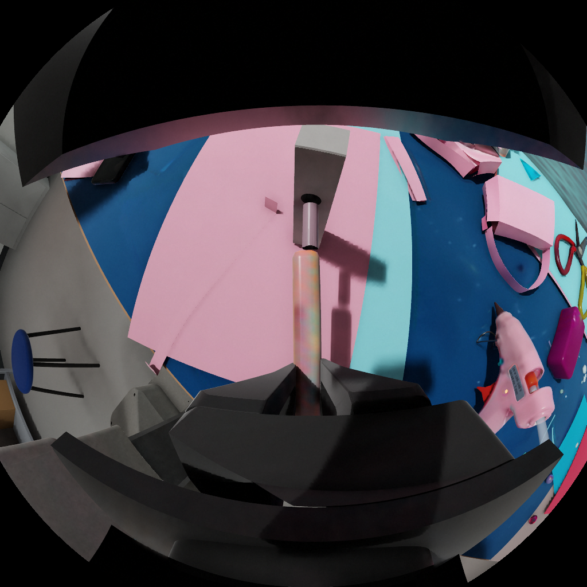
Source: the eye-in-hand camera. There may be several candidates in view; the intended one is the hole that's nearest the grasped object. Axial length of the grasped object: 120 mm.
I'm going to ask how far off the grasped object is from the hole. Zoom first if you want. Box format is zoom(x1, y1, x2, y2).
zoom(260, 180, 360, 280)
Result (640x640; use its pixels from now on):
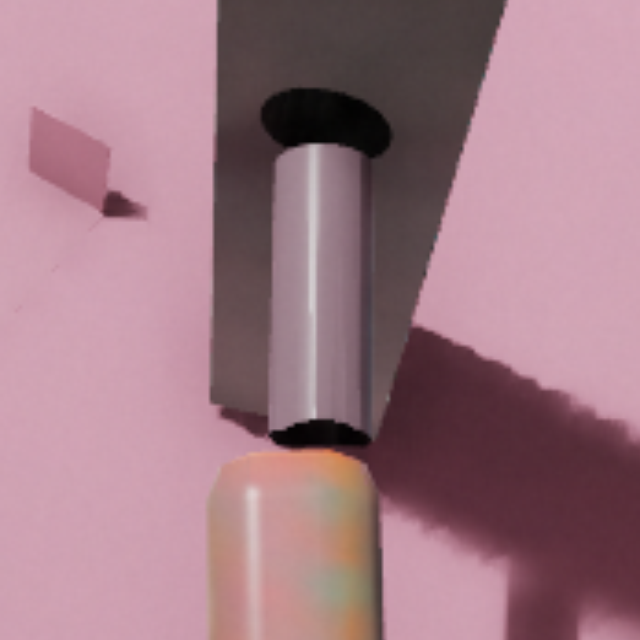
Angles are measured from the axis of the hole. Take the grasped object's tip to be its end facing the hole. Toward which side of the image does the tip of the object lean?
Left
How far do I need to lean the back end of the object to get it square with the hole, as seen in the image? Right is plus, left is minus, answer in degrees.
-13°
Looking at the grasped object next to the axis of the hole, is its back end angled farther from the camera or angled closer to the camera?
Farther
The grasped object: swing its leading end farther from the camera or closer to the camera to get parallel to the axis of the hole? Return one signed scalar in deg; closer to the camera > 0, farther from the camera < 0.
-5
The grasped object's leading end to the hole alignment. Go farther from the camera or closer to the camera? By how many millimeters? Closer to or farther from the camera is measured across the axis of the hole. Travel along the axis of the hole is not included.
0.2 mm closer
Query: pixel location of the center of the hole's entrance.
(325, 126)
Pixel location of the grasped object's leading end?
(323, 164)
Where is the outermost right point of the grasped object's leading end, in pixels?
(372, 166)
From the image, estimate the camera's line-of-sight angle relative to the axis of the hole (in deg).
56
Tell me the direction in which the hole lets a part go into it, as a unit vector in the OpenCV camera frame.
[0.22, -0.96, 0.19]
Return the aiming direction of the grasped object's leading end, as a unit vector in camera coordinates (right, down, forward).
[0.00, -1.00, 0.10]
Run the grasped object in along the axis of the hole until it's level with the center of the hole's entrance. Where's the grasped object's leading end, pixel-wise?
(331, 129)
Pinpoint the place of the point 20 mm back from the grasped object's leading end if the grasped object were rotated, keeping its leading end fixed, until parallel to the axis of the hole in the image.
(277, 356)
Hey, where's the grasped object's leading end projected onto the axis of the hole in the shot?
(317, 161)
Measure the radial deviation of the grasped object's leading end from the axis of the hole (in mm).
0.6
